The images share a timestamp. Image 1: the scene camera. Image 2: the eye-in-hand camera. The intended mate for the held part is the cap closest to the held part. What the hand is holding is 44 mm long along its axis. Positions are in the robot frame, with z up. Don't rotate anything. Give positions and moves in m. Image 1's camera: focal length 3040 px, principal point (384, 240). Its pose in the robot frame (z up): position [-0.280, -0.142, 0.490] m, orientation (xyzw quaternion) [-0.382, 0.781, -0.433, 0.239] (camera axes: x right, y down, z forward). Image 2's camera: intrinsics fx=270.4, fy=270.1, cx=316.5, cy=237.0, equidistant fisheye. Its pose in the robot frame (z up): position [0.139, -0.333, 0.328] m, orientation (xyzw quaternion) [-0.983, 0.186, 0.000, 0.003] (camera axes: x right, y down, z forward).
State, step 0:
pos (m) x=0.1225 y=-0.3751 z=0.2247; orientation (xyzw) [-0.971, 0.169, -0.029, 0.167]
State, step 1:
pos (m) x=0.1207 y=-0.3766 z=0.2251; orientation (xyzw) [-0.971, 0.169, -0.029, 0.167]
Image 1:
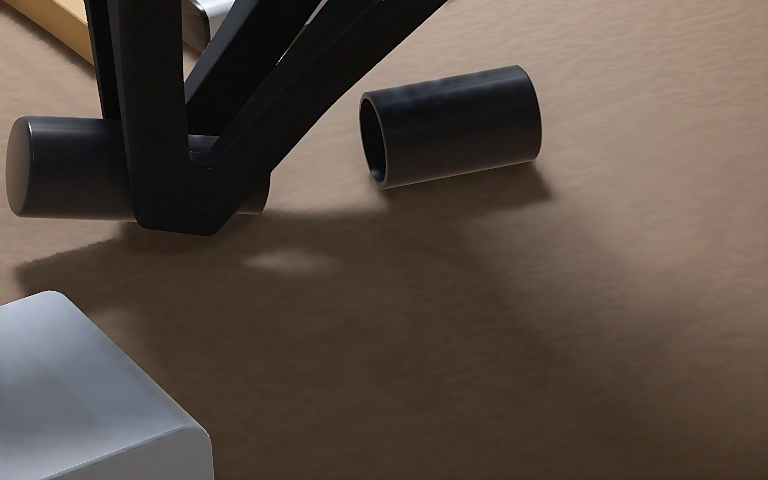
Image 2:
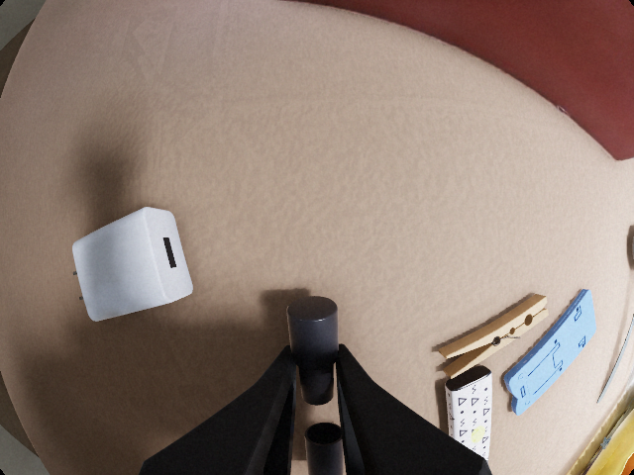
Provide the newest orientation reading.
[-0.971, 0.169, -0.029, 0.167]
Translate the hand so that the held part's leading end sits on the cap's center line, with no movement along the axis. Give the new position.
x=0.1226 y=-0.3773 z=0.2267
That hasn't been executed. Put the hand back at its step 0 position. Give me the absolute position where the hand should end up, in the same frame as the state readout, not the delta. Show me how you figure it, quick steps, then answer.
Now at x=0.1207 y=-0.3766 z=0.2251
Move by x=0.0018 y=0.0015 z=-0.0004
x: 0.1207 + 0.0018 = 0.1225
y: -0.3766 + 0.0015 = -0.3751
z: 0.2251 - 0.0004 = 0.2247
Answer: x=0.1225 y=-0.3751 z=0.2247
